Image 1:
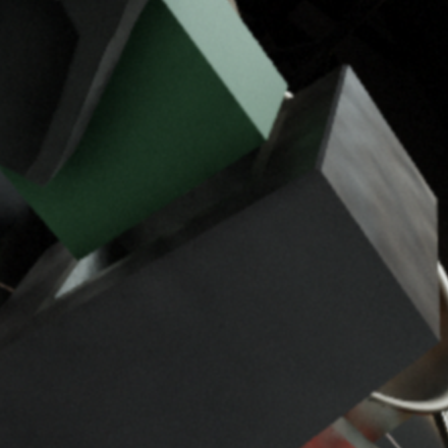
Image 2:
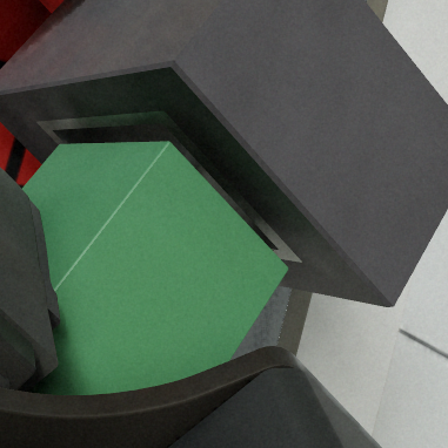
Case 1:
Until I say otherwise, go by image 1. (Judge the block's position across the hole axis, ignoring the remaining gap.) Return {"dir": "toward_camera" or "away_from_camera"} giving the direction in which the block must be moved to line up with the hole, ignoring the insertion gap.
{"dir": "away_from_camera"}
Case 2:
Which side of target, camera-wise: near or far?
Near.
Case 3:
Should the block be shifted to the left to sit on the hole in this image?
Yes
